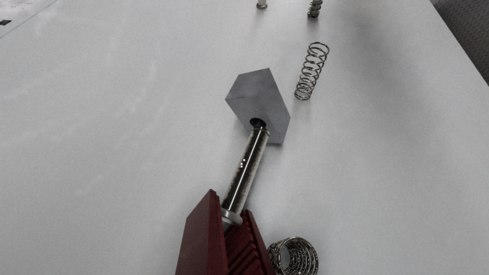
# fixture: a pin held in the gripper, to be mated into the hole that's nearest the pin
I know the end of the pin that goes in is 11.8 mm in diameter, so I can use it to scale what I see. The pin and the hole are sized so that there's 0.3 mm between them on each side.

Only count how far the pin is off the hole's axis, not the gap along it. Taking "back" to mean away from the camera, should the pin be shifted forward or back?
back
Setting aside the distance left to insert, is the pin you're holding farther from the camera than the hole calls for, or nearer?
Nearer
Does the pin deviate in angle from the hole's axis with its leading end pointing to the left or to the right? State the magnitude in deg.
right, 1°
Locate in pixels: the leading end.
(261, 131)
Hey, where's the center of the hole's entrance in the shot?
(257, 123)
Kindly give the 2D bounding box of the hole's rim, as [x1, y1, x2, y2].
[249, 117, 266, 129]
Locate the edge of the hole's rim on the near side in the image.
(259, 118)
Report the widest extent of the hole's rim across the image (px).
17 px
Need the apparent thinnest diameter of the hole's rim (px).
10 px
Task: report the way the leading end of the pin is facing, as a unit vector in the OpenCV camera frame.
[0.35, -0.79, 0.50]
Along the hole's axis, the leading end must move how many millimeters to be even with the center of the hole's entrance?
7 mm
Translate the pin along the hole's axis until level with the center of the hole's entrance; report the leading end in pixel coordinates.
(264, 122)
